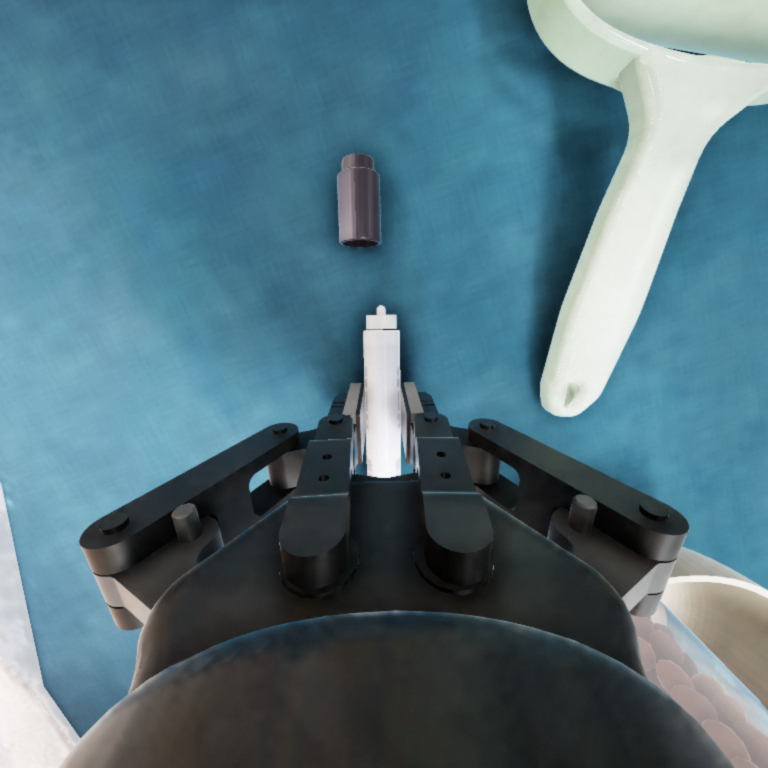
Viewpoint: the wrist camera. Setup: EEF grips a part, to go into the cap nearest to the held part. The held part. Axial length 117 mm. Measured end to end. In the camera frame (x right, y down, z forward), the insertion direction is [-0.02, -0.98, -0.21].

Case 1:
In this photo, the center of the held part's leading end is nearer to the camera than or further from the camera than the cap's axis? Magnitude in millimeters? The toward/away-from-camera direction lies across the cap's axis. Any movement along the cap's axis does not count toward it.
Further, 1.5 mm

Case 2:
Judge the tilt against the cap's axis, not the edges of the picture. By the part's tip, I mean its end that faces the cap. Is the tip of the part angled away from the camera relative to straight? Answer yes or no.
yes

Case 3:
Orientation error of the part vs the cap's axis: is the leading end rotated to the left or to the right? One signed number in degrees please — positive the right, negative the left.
0
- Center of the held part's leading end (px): (381, 305)
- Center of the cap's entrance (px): (360, 243)
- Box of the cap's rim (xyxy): [343, 239, 378, 247]
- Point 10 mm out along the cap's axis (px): (361, 268)

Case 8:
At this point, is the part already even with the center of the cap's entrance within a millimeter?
No
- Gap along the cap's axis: 25.9 mm
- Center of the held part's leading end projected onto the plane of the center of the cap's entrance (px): (379, 244)
